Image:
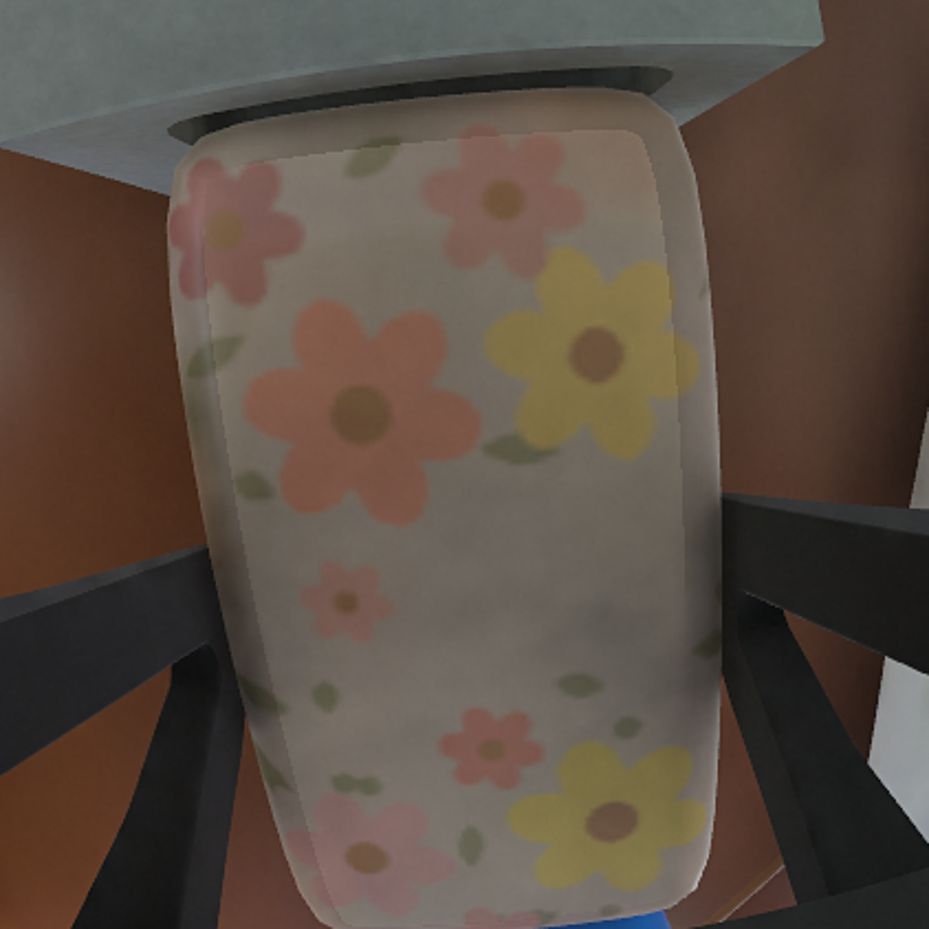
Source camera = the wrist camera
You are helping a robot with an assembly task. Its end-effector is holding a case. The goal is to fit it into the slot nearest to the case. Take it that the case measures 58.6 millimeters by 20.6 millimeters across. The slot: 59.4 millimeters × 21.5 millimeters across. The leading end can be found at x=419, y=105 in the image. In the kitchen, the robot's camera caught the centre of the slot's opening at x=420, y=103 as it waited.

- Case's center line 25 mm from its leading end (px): x=441, y=325
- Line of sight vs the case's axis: 77°
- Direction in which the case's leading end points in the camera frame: [-0.10, -0.98, -0.19]
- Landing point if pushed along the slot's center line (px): x=417, y=92

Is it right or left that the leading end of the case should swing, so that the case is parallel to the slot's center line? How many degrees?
Left, 1°

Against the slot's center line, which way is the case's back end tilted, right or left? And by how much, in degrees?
Left, 1°

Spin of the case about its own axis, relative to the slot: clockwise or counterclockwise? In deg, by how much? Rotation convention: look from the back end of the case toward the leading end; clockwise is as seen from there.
Counterclockwise, 2°

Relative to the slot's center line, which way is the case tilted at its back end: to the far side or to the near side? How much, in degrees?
Near side, 1°

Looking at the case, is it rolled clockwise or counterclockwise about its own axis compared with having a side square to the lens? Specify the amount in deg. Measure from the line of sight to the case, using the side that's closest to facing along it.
Counterclockwise, 2°

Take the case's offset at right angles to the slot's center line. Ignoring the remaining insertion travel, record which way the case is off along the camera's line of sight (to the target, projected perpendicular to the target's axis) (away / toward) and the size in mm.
Toward, 6.0 mm

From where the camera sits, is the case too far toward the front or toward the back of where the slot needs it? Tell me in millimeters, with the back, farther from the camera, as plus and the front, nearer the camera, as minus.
-6.0 mm
